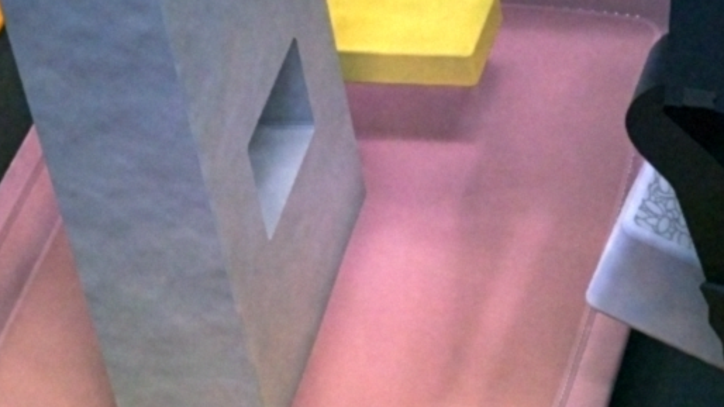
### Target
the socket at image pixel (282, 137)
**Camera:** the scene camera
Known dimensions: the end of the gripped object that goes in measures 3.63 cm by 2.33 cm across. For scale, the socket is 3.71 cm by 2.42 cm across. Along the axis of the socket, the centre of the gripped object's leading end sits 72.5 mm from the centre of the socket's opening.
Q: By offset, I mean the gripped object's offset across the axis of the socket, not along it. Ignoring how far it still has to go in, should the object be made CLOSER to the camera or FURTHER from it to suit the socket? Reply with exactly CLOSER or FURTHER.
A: FURTHER
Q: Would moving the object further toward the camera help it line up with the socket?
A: No
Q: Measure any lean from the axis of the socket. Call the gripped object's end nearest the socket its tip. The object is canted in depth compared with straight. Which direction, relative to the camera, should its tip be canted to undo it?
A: Away from the camera
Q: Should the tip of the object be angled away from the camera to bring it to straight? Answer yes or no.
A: yes
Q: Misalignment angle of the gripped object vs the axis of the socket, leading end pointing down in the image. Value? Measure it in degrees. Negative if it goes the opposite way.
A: -23
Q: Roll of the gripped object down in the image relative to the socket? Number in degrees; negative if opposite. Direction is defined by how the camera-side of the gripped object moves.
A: 0
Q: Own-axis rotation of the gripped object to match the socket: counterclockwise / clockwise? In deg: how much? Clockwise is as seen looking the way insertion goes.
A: 0°
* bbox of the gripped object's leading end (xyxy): [580, 107, 668, 306]
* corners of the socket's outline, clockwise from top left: [295, 33], [315, 128], [269, 243], [246, 147]
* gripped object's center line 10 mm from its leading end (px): [673, 228]
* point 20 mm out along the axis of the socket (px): [378, 139]
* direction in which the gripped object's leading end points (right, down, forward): [-0.91, -0.41, 0.06]
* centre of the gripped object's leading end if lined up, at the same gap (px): [640, 144]
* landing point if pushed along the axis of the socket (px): [257, 196]
